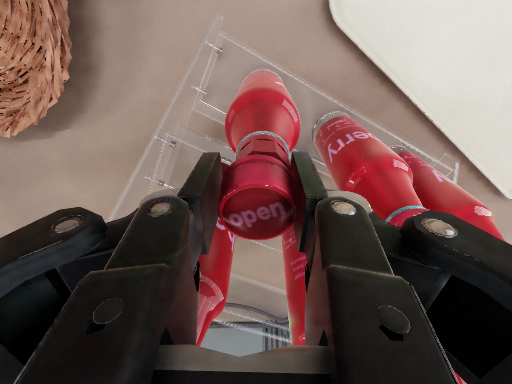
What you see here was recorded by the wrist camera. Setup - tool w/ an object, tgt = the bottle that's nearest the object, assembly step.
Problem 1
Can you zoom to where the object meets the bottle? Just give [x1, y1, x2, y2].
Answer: [200, 130, 320, 250]
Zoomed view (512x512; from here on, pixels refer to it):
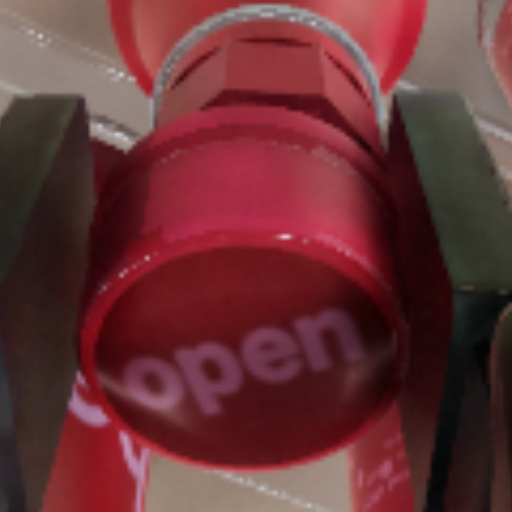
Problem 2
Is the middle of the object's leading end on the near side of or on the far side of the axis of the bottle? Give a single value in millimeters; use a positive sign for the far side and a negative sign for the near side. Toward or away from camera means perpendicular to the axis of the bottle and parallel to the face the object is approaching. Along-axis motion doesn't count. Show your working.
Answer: Leading end at (245, 241), bottle at (265, 200)
Gap along the axis ≈ 3.3 mm
Pushed straight on, it lands at (246, 223)
Its miss has a component of 24.0 px to the far side
Scale that way ≈ 8.88 px/mm
Offset = 24.0 / 8.88 = 2.7 mm
So: 2.7
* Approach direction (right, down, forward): [0.02, -0.55, 0.84]
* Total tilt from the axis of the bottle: 4 degrees
